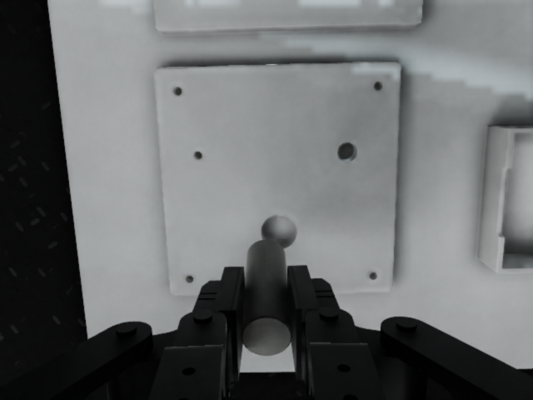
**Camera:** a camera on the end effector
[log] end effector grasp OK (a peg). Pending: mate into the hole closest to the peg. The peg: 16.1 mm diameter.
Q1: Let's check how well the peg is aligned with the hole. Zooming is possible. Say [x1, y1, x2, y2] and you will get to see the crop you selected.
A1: [150, 160, 360, 370]
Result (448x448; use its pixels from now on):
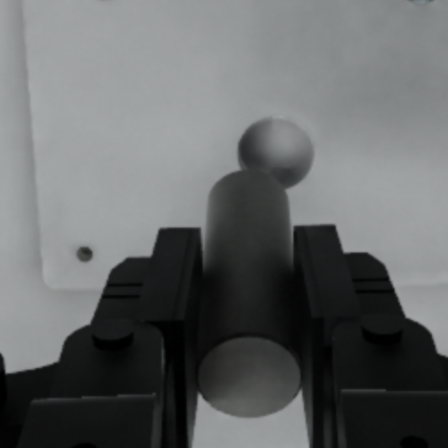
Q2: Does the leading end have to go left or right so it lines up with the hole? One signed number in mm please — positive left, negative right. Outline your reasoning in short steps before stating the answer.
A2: Leading end at (247, 204), hole at (276, 153)
Gap along the axis ≈ 29.2 mm
Pushed straight in, it lands at (250, 161)
Its miss has a component of 26.0 px left
Scale that way ≈ 4.42 px/mm
Offset = 26.0 / 4.42 = 5.9 mm
Final answer: -5.9
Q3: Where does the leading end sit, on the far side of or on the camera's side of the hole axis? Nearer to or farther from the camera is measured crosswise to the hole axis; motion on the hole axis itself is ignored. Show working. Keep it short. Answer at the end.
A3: Leading end at (247, 204), hole at (276, 153)
Gap along the axis ≈ 29.2 mm
Pushed straight in, it lands at (250, 161)
Its miss has a component of 8.2 px away from the camera
Scale that way ≈ 4.25 px/mm
Offset = 8.2 / 4.25 = 1.9 mm
Final answer: far side
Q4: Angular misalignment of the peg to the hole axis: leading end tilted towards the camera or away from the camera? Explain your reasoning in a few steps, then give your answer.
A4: Leading end at (247, 204)
30 mm back along its center line: (248, 297)
If it were straight, that would be at (245, 265)
The difference has a component of 33.9 px away from the camera
At about 5.64 px/mm, that's 33.9 / 5.64 = 6.0 mm
Its back end leans asin(6.0 / 30) = 12° that way, so its leading end points towards the camera
Final answer: towards
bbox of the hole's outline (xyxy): [238, 116, 313, 189]
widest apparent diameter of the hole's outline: 76 px
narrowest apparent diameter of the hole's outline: 73 px
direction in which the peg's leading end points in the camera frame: [0.00, -0.40, 0.92]
